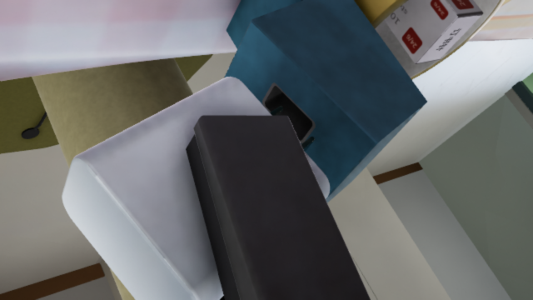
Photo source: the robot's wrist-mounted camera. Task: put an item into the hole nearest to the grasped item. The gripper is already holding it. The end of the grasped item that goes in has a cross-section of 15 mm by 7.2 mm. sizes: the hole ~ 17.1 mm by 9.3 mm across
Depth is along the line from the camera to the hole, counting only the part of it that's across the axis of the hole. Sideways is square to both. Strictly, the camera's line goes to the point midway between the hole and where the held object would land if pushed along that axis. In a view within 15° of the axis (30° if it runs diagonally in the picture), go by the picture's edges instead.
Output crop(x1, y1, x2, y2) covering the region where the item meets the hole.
crop(180, 0, 410, 230)
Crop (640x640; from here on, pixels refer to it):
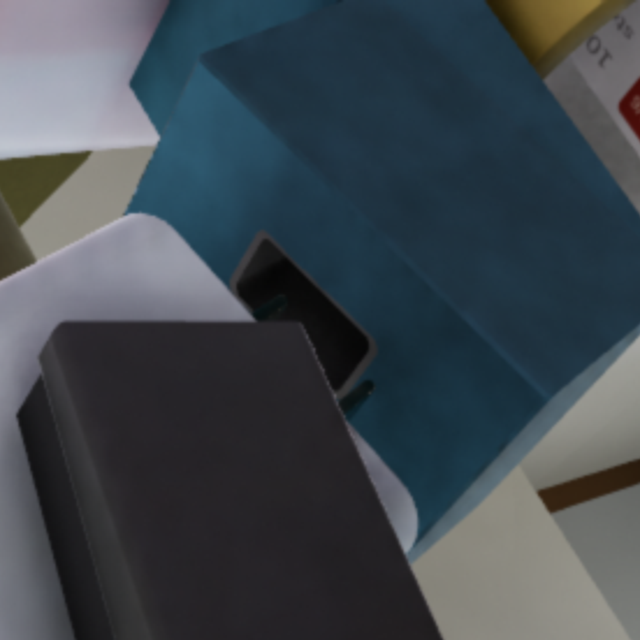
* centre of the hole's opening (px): (301, 315)
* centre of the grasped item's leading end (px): (318, 355)
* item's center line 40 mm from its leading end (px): (58, 532)
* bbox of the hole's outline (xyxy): [232, 235, 373, 394]
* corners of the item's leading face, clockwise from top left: (285, 287), (380, 384), (351, 421), (259, 326)
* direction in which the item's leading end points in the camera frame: [0.62, -0.43, 0.66]
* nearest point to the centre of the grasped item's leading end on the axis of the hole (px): (285, 325)
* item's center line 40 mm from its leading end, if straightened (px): (55, 525)
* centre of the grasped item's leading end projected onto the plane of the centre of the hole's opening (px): (334, 345)
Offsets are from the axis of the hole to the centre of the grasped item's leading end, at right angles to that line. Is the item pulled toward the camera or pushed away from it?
pulled
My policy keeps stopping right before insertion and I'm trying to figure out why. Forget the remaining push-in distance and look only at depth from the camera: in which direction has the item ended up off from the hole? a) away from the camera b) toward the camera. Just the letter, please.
b
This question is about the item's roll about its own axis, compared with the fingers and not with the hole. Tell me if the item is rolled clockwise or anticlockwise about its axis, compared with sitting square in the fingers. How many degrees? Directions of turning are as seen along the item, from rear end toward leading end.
anticlockwise, 3°
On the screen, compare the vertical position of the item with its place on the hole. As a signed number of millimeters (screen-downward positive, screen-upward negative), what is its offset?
+4.7 mm
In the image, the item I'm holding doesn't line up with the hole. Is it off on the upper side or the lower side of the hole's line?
lower
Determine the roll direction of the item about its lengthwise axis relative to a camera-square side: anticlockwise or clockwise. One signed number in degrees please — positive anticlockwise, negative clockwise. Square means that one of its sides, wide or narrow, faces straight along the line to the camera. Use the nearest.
14
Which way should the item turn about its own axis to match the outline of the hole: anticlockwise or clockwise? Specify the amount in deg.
anticlockwise, 1°
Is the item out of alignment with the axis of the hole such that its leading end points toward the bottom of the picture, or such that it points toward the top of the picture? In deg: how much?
up, 1°
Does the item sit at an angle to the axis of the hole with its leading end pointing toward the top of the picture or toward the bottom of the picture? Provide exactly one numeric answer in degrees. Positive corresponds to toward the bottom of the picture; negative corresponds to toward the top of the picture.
-1
